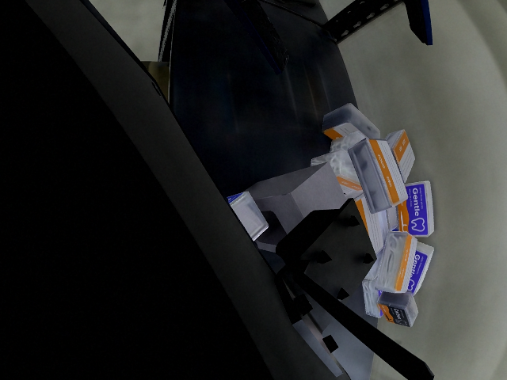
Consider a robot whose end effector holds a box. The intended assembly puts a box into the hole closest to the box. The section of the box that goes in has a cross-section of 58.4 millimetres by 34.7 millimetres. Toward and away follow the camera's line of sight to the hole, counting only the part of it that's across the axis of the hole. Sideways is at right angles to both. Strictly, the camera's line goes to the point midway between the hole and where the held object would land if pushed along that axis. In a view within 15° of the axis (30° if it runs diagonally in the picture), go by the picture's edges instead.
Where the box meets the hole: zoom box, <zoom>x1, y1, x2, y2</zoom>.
<zoom>170, 140, 320, 290</zoom>
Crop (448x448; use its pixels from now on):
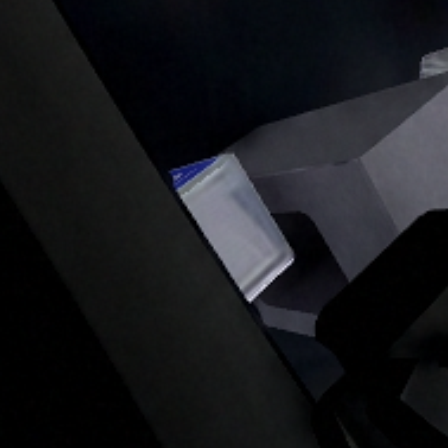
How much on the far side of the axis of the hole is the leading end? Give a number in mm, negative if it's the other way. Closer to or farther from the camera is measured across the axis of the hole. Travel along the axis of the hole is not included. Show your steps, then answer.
Leading end at (218, 210), hole at (282, 265)
Gap along the axis ≈ 4.8 mm
Pushed straight in, it lands at (230, 201)
Its miss has a component of 1.7 px further from the camera
Scale that way ≈ 1.33 px/mm
Offset = 1.7 / 1.33 = 1.3 mm
Final answer: 1.3
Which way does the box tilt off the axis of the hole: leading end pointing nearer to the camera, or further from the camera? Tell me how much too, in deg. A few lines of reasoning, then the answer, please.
Leading end at (218, 210)
10 mm back along its center line: (194, 229)
If it were straight, that would be at (192, 229)
The difference has a component of 1.0 px nearer to the camera
At about 1.15 px/mm, that's 1.0 / 1.15 = 0.9 mm
Its rear end leans asin(0.9 / 10) = 5° that way, so its leading end points further from the camera
Final answer: Further, 5 degrees
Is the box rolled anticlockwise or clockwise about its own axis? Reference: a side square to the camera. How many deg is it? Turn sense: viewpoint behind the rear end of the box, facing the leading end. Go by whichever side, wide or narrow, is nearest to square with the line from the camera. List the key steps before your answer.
Across its leading end, its midline runs from (188, 163) to (246, 255)
Square to the camera, that would run from (183, 167) to (252, 253)
So it's rolled about 14° clockwise
Final answer: Clockwise, 14 degrees
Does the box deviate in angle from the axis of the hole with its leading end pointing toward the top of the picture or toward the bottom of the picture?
Up
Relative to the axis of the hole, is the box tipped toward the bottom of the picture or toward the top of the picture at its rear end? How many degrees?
Down, 3 degrees
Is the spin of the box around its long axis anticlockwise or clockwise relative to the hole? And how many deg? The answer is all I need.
0 degrees
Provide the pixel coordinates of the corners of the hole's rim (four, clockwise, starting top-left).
(208, 216), (308, 210), (373, 324), (263, 304)
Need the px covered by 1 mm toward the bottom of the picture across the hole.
3.3
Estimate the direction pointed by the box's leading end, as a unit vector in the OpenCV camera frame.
[0.67, -0.51, 0.54]
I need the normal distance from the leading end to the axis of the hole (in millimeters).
24.7 mm
